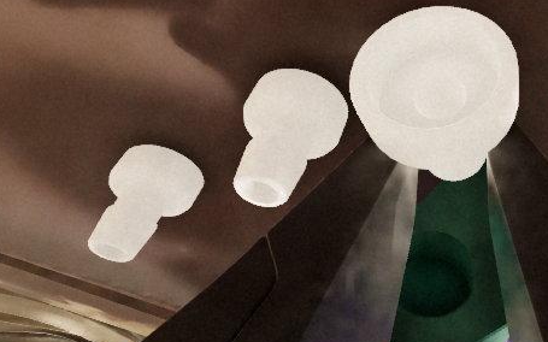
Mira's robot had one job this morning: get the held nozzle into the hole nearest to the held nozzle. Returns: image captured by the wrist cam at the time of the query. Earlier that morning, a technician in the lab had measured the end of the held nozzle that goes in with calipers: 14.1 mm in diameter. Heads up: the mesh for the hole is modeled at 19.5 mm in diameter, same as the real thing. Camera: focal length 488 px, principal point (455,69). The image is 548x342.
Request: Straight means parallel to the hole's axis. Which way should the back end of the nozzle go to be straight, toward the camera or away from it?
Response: Away from the camera, by 15°.
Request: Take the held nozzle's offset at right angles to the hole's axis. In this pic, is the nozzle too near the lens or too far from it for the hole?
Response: Too far
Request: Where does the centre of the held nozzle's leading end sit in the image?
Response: (455,152)
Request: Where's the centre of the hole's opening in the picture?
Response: (431,271)
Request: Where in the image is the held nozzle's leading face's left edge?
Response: (423,152)
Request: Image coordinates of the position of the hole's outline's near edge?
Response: (427,317)
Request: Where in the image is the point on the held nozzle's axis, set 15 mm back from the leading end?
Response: (444,113)
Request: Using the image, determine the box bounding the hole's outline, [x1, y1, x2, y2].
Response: [386, 231, 475, 317]
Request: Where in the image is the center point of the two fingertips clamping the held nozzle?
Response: (457,124)
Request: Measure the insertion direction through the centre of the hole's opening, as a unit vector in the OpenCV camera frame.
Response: [-0.06, 0.75, 0.65]
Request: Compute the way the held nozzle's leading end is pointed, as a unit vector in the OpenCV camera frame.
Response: [0.12, 0.57, 0.81]
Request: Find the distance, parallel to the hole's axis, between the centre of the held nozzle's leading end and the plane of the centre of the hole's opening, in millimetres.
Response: 31.2 mm
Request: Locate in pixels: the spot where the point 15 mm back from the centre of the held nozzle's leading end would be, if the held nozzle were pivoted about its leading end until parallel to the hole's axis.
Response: (460,95)
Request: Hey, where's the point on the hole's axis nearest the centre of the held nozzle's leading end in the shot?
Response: (435,186)
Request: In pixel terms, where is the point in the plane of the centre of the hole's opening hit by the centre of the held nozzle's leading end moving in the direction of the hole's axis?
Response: (447,238)
